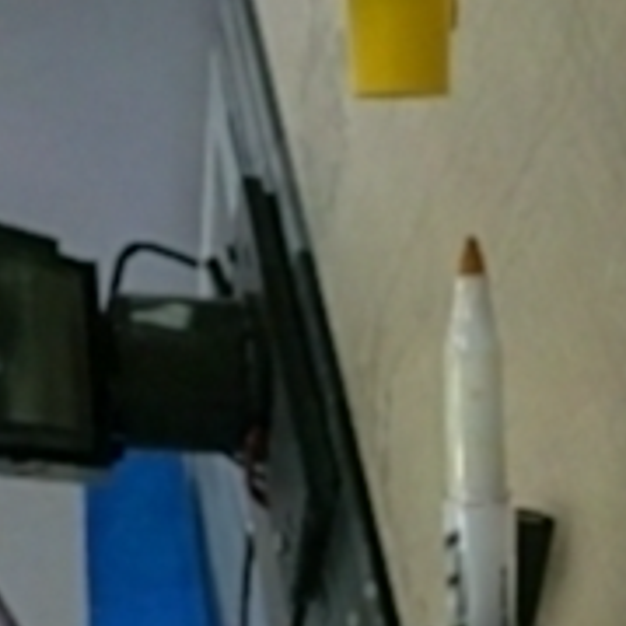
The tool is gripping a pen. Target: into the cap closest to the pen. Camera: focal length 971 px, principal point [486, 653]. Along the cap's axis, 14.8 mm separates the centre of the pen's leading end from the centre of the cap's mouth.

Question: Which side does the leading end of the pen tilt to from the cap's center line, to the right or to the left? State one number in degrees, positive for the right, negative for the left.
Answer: -0.8
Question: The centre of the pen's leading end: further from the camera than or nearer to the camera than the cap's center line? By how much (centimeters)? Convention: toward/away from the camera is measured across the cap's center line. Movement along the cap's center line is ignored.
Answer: Unclear from this view: somewhere between 1.90 cm nearer and 1.00 cm further. I'd look again from closer, or from another side.
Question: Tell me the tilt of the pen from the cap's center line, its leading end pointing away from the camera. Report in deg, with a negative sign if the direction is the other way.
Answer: -2.3
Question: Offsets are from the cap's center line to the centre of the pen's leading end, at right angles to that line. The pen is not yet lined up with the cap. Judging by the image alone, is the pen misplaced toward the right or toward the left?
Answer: Toward the right
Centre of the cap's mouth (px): [402, 96]
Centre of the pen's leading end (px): [471, 235]
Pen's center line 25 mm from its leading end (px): [476, 432]
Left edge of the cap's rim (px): [359, 96]
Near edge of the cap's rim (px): [400, 94]
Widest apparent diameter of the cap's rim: 84 px
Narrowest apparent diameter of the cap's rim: 4 px
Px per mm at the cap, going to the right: 9.0
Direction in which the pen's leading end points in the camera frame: [-0.02, -0.87, -0.50]
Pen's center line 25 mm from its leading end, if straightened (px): [474, 434]
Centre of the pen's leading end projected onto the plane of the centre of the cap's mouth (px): [469, 98]
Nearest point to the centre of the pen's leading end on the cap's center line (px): [408, 240]
